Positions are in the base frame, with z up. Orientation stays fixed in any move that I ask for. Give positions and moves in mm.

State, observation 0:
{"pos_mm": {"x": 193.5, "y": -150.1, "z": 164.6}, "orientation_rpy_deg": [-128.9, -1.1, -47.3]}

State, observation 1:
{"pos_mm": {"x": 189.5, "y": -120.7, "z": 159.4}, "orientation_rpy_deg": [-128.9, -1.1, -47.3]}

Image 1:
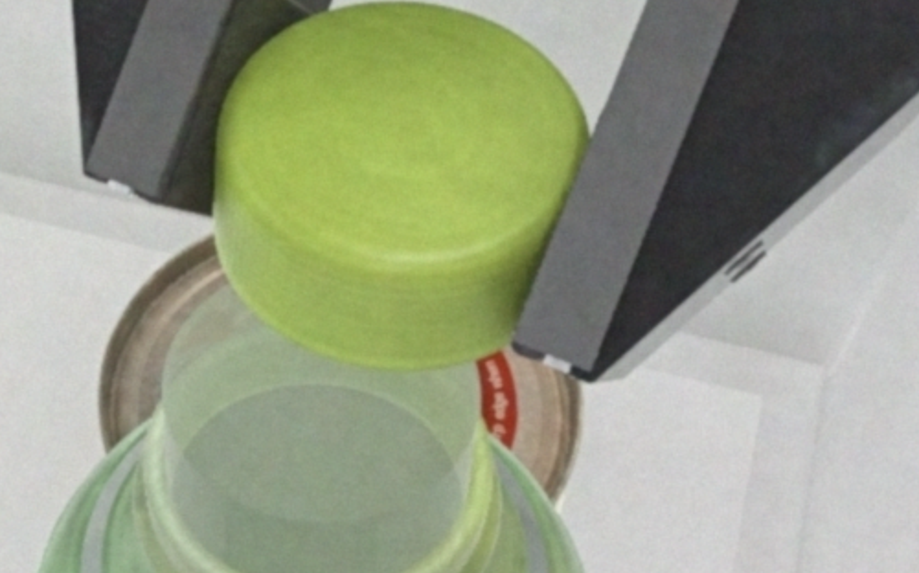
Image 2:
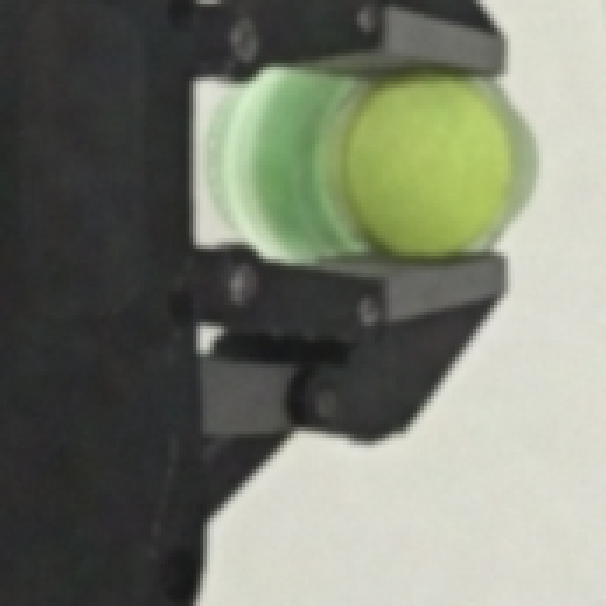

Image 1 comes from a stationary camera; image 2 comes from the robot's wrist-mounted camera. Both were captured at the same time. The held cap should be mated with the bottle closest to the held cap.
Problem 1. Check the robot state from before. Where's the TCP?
{"x": 189.5, "y": -120.7, "z": 159.4}
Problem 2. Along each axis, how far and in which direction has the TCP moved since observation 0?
{"x": -4.0, "y": 29.4, "z": -5.2}
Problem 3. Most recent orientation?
[-128.9, -1.1, -47.3]
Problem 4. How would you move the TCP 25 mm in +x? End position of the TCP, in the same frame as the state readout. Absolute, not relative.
{"x": 214.5, "y": -120.7, "z": 159.4}
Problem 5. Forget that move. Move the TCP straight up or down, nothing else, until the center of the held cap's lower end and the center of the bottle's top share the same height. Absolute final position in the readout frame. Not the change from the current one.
{"x": 189.5, "y": -120.7, "z": 154.8}
